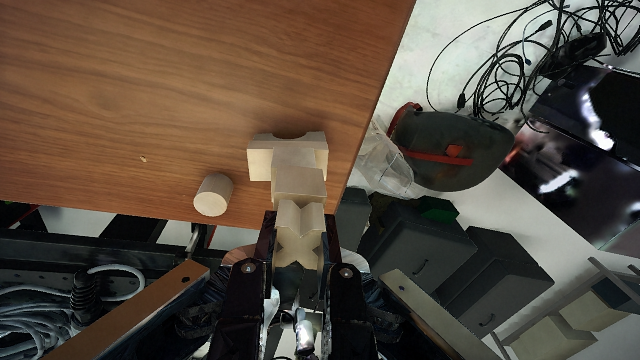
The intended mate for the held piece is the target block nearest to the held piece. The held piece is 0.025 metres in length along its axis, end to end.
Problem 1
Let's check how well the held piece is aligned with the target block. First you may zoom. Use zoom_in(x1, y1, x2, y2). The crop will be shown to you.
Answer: zoom_in(240, 160, 370, 290)
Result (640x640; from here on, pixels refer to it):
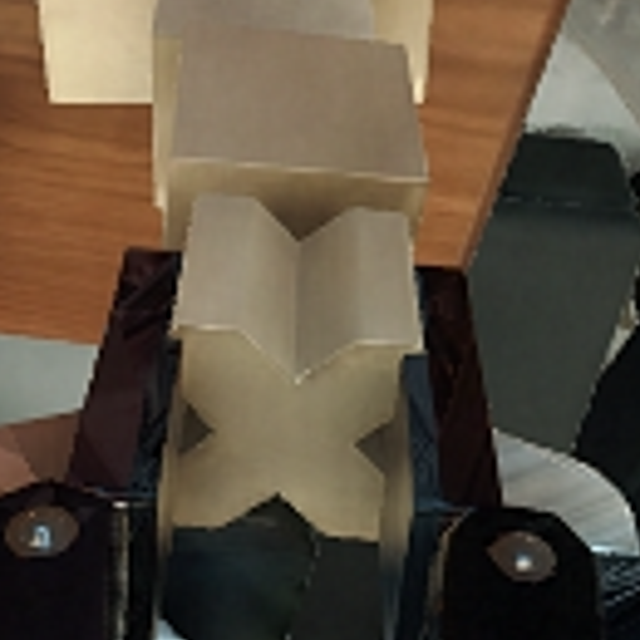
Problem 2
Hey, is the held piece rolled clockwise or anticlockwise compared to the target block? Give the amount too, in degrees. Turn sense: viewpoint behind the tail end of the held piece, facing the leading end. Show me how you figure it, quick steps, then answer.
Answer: Across its leading end, its midline runs from x=186, y=282 to x=394, y=302
Matched to the target block, that would run from x=186, y=280 to x=394, y=303
So it's rolled about 1° anticlockwise
Answer: 1° anticlockwise
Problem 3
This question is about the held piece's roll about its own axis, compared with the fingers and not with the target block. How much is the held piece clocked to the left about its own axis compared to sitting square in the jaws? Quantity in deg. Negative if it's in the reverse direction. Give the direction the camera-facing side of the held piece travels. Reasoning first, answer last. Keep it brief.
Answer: Across its leading end, its midline runs from x=186, y=282 to x=394, y=302
Square in the fingers, that would run from x=186, y=285 to x=394, y=299
So it's rolled about 2° to the right
Answer: -2
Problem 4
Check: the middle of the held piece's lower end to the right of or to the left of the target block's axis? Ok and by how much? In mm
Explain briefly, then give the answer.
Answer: Leading end at x=291, y=292, target block at x=286, y=267
Gap along the axis ≈ 4.2 mm
Pushed straight on, it lands at x=290, y=267
Its miss has a component of 4.4 px to the right
Scale that way ≈ 8.66 px/mm
Offset = 4.4 / 8.66 = 0.5 mm
Answer: 0.5 mm right
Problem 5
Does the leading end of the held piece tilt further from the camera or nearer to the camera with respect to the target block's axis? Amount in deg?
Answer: 10° further
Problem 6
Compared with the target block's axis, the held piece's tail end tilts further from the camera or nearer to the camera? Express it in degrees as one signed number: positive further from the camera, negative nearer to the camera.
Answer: -10
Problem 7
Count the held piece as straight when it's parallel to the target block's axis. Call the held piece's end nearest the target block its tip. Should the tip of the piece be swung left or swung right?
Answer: It should be swung left.
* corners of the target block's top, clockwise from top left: x=168, y=158, x=433, y=181, x=389, y=363, x=149, y=348
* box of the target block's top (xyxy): [149, 158, 433, 363]
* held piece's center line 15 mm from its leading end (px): x=287, y=374
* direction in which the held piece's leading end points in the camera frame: [-0.05, -0.42, 0.91]
